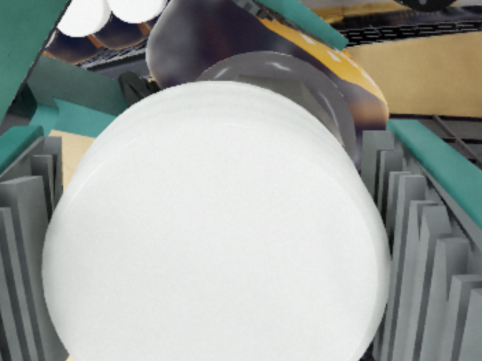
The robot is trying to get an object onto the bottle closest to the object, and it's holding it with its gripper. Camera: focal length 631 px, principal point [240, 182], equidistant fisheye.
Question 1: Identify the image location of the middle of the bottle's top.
[261, 172]
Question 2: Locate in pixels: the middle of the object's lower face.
[216, 223]
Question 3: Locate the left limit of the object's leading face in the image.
[73, 200]
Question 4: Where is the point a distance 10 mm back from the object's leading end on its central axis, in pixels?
[216, 257]
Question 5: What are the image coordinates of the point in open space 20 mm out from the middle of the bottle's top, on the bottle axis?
[255, 214]
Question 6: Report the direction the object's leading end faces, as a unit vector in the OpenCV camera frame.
[-0.04, -0.32, 0.95]
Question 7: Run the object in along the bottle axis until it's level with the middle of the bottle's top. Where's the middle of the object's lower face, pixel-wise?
[237, 146]
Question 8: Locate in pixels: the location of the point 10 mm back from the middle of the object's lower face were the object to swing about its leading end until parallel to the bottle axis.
[206, 258]
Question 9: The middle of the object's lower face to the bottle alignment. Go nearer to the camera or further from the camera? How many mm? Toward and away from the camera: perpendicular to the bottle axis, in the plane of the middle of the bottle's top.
Further, 4 mm
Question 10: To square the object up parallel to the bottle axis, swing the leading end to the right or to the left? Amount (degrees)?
Right, 6°
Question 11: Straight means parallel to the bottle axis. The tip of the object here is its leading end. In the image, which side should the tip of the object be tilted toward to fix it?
Right
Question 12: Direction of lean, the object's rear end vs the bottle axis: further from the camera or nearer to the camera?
Nearer
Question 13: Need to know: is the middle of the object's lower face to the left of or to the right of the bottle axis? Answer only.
Left
